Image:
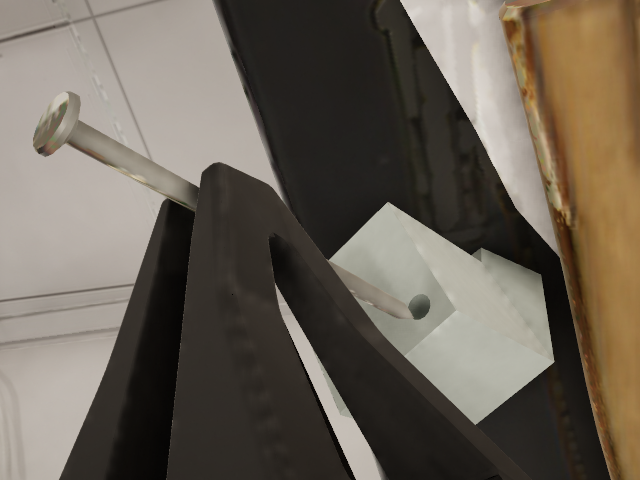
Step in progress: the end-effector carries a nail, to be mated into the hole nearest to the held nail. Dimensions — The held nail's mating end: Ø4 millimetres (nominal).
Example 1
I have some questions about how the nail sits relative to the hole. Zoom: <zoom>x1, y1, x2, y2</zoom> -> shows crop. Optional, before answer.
<zoom>330, 240, 490, 400</zoom>
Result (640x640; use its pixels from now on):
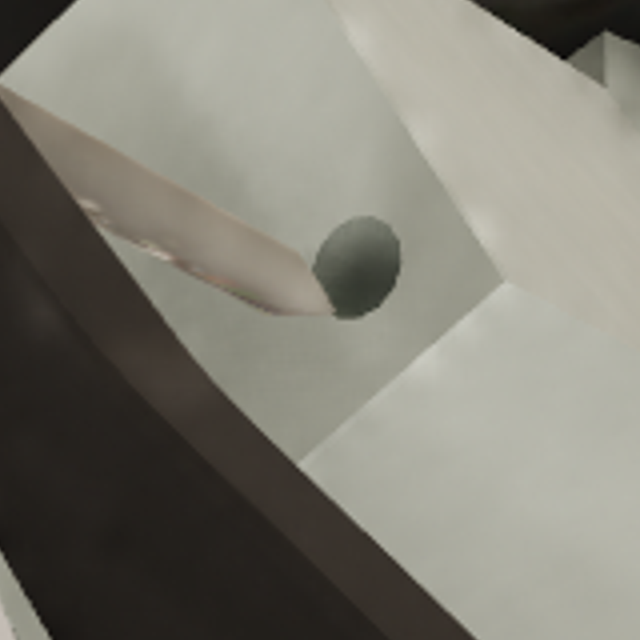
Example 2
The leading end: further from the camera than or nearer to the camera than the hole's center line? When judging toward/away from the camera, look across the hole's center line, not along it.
Nearer
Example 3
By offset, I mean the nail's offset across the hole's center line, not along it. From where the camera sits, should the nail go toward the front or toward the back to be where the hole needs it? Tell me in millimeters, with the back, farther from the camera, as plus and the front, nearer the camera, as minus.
+2.7 mm
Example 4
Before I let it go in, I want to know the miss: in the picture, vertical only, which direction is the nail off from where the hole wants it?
Down
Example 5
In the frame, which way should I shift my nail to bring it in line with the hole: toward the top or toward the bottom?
top
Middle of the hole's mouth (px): [356, 267]
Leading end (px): [329, 309]
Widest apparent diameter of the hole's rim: 108 px
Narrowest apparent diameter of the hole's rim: 83 px
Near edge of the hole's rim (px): [395, 286]
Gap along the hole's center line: 3.8 mm
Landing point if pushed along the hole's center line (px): [368, 328]
